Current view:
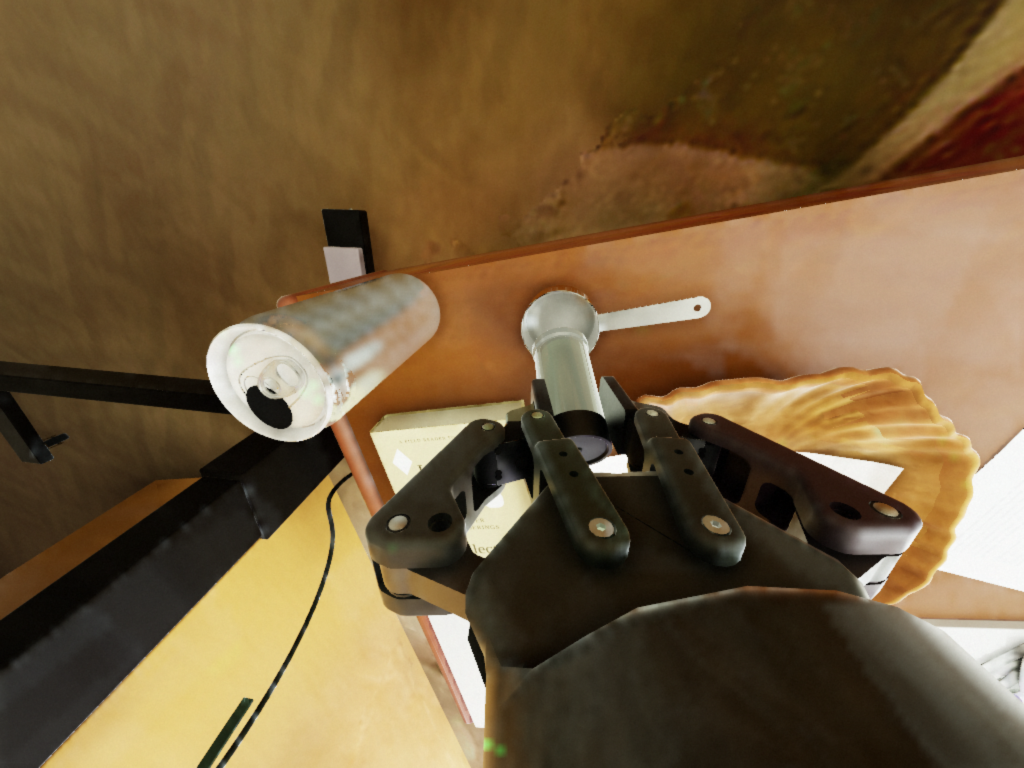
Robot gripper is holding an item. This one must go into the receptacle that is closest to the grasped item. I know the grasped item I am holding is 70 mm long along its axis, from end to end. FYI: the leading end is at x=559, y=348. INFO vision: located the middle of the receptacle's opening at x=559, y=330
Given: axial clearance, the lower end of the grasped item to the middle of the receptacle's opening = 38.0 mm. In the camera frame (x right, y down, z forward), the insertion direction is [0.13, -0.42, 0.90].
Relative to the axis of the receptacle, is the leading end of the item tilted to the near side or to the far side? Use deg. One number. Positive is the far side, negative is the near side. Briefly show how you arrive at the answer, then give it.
If it were straight, the item would be seen about 19° from end-on
It's seen about 45° from end-on
Its back end leans 45 - 19 = 26° to the far side, so its leading end points to the near side
Final answer: -26
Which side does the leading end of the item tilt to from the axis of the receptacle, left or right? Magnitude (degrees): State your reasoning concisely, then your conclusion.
Leading end at x=559, y=348
50 mm back along its center line: x=571, y=417
If it were straight, that would be at x=558, y=383
The difference has a component of 14.1 px right
At about 2.09 px/mm, that's 14.1 / 2.09 = 6.7 mm
Its back end leans asin(6.7 / 50) = 8° that way, so its leading end points left
Final answer: 8 degrees left
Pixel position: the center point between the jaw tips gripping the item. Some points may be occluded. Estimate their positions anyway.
x=571, y=394
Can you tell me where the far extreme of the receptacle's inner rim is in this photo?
x=559, y=365
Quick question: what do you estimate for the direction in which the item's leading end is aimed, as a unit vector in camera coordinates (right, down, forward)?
[-0.03, -0.76, 0.65]
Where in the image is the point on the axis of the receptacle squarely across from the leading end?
x=559, y=347
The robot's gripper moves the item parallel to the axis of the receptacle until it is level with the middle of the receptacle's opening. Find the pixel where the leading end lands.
x=559, y=330
